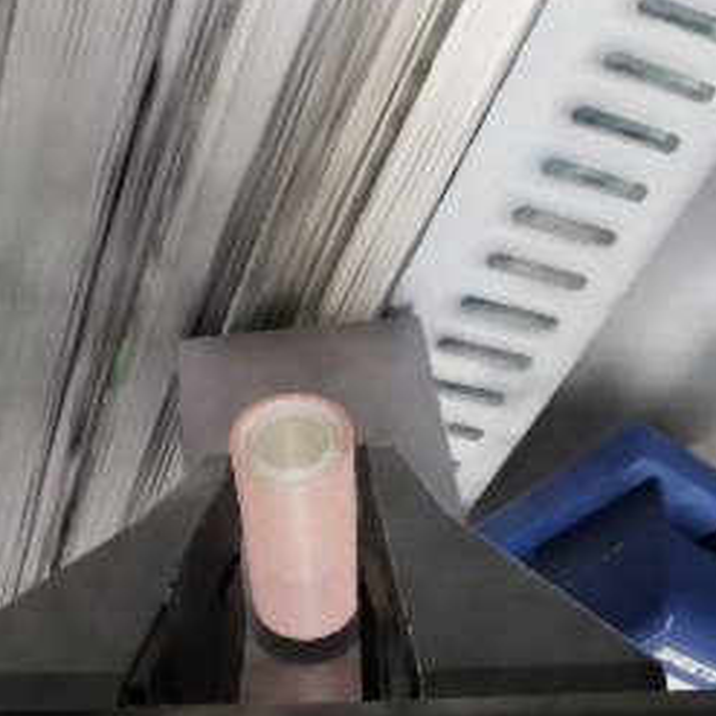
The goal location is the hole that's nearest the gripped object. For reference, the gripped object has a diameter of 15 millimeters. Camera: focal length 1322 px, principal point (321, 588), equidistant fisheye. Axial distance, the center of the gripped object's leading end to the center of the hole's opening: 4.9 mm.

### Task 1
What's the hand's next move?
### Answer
It's lined up and straight, so guide it straight in.
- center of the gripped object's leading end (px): (306, 593)
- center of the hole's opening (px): (306, 613)
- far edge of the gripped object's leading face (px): (303, 549)
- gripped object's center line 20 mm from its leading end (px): (298, 511)
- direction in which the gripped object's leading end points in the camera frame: [0.04, 0.53, 0.85]
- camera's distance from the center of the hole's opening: 19.0 cm
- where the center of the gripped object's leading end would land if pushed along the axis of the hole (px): (307, 611)
